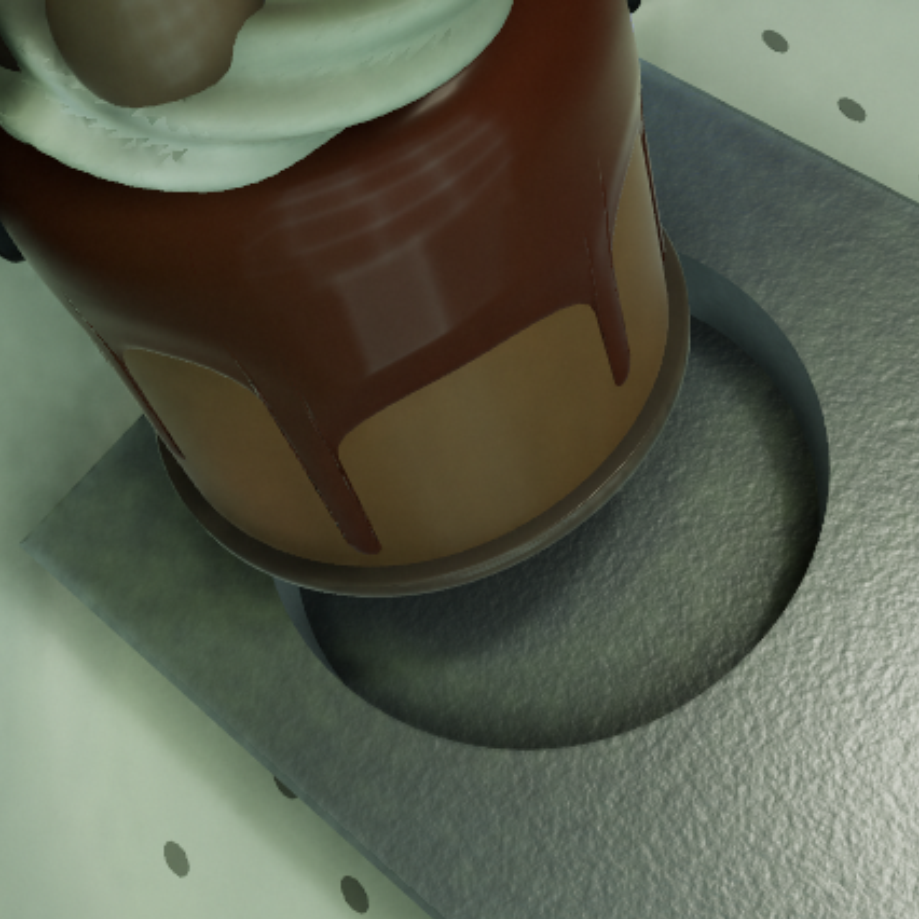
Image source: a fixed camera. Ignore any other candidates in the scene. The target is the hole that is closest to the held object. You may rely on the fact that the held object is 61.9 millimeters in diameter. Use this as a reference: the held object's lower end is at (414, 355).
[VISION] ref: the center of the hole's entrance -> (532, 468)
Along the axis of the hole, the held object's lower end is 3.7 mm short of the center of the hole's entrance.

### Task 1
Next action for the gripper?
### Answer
Tilt the held object's back end 5° nearer to the camera, pivoting on its lower end. Move the held object 8 mm to the right and 17 mm nearer to the camera. Then push it straight in.
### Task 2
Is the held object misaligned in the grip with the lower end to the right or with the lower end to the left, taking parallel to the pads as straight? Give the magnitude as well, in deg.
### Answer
0°
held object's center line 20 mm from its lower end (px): (363, 231)
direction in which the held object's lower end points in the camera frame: [0.19, 0.41, 0.89]
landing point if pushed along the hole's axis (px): (421, 372)
